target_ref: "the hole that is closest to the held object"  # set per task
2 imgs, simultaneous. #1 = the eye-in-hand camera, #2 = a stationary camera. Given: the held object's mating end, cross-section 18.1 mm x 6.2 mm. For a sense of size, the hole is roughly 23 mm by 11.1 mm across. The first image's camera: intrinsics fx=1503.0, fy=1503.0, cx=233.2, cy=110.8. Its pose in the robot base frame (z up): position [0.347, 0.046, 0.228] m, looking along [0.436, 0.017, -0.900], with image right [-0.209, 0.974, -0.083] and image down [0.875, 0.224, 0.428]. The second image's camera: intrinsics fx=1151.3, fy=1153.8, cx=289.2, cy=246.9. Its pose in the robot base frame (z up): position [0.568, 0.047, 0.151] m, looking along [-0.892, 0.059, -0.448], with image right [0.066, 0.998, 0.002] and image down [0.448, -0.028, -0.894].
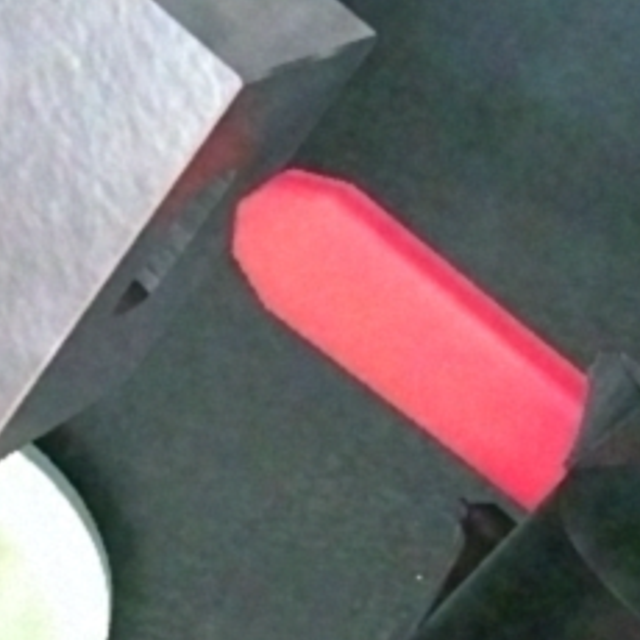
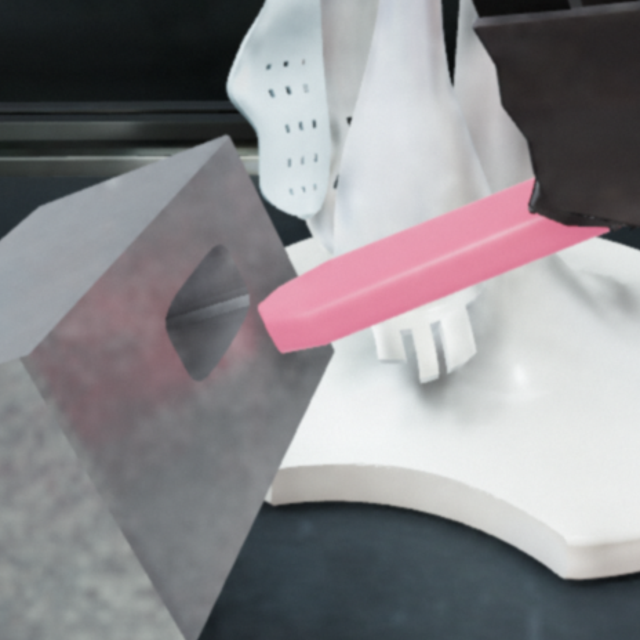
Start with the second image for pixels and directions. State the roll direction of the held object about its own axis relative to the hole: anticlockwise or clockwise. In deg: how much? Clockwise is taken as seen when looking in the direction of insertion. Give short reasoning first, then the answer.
Across its leading end, its midline runs from [259, 303] to [280, 339]
Matched to the hole, that would run from [259, 303] to [280, 339]
So it's rolled about 0°
=> 0 degrees

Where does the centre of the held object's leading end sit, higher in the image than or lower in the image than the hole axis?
Lower

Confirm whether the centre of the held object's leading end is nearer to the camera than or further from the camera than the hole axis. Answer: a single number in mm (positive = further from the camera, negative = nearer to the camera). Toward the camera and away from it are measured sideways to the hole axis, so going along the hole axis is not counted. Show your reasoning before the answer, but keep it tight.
The second image: leading end at [269, 321], hole at [210, 310]
The first image: leading end at [253, 195], hole at [173, 244]
Let g be the gap along the axis, d the offset away from the second image's camera, and s the offset downward in the second image
s ≈ 3.7 mm
In the second image it looks 7.2 mm out along the axis: 0.87 g + 0.49 d - 0.01 s = 7.2
In the first image it looks -10.6 mm across the axis (down is positive): -0.99 d - 0.15 s = -10.6
Solving: g = 2.6 mm, d = 10.1 mm
=> 10.1

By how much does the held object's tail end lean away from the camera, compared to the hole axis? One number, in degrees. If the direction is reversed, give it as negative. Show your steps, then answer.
Leading end at [269, 321]
30 mm back along its center line: [472, 247]
If it were straight, that would be at [475, 260]
The difference has a component of 1.7 px further from the camera
At about 2.23 px/mm, that's 1.7 / 2.23 = 0.8 mm
Its tail end leans asin(0.8 / 30) = 2° that way, so its leading end points nearer to the camera
=> 2

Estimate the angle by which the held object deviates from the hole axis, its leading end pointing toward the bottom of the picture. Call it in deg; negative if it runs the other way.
3

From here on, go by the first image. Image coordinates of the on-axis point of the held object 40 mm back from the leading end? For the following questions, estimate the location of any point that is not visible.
[517, 424]

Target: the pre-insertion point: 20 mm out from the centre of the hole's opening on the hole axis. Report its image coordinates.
[299, 361]

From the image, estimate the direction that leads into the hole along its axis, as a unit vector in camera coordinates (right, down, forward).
[-0.72, -0.64, 0.25]

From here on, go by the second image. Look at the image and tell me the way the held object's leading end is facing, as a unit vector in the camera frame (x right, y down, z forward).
[-0.86, 0.34, 0.39]

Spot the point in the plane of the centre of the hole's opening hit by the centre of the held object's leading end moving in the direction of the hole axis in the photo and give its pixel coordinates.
[253, 326]

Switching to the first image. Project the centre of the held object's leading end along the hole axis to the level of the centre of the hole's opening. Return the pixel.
[237, 181]

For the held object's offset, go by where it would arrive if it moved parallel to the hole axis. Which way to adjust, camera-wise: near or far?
Near.

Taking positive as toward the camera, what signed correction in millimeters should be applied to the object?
+2.5 mm

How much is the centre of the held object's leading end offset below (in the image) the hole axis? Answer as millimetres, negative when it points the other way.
-10.5

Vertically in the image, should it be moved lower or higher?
Lower
